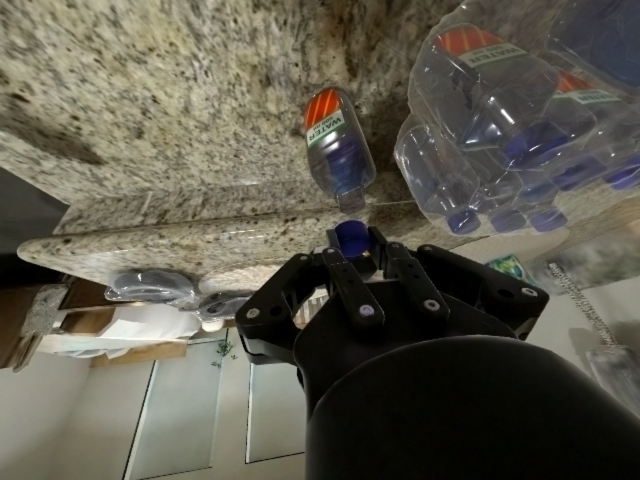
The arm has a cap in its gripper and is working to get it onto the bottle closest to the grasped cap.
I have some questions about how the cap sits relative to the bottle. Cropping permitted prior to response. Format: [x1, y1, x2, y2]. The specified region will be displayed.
[320, 170, 420, 270]
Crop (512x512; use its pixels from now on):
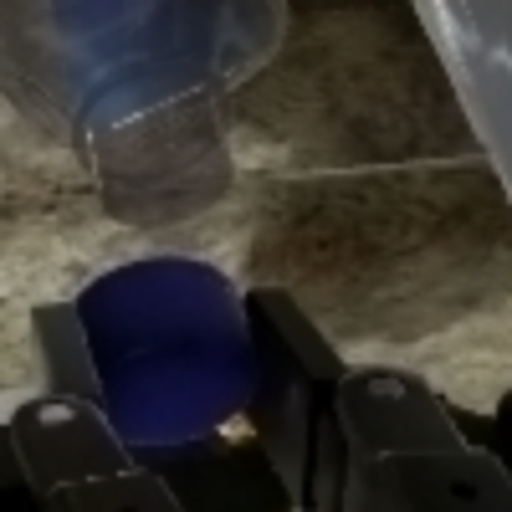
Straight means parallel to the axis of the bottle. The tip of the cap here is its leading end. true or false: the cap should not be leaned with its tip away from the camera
true
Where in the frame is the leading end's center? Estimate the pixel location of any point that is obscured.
[151, 317]
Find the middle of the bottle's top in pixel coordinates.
[166, 185]
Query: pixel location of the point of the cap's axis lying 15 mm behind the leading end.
[166, 385]
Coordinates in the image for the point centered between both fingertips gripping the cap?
[153, 347]
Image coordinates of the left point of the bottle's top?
[99, 203]
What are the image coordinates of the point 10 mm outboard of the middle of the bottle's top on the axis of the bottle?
[177, 228]
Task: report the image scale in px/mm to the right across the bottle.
5.5
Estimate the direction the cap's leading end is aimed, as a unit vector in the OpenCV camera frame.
[-0.07, -0.77, 0.63]
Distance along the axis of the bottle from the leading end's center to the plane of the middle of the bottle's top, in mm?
26.7 mm
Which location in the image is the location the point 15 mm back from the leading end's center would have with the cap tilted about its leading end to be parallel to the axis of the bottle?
[168, 393]
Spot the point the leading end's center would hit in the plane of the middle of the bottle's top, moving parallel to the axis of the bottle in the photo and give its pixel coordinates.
[124, 198]
